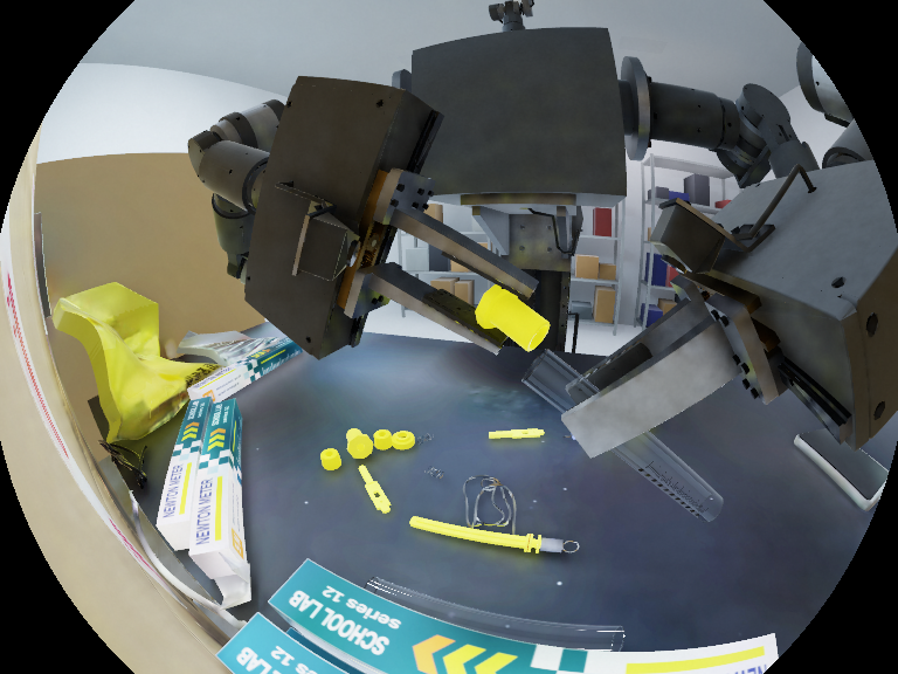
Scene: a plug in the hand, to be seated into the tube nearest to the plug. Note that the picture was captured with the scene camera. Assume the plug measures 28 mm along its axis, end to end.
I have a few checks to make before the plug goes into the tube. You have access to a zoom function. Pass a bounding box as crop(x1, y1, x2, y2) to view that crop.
crop(470, 280, 610, 420)
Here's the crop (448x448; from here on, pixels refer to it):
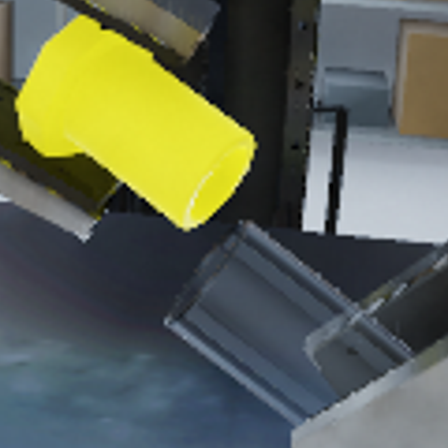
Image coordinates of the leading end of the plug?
[220, 184]
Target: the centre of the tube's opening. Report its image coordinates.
[204, 271]
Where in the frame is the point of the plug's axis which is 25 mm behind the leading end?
[90, 84]
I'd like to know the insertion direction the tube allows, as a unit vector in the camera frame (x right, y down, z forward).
[0.79, 0.60, -0.14]
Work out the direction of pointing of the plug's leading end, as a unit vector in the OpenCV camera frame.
[0.65, 0.58, -0.49]
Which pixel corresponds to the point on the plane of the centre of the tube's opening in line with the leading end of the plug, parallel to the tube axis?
[253, 210]
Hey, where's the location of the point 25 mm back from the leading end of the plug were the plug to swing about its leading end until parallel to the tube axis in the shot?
[75, 75]
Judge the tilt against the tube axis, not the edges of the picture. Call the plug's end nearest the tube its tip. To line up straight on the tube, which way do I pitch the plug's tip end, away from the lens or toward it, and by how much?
Away from the lens, 21.8°
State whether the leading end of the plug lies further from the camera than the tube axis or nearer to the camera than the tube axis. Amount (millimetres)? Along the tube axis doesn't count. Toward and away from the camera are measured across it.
Hard to tell from this view: somewhere between 9.0 mm nearer and 7.0 mm further. A closer look or another angle would help.
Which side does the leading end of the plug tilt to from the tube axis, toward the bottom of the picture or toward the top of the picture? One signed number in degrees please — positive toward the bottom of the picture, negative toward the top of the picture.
1.2
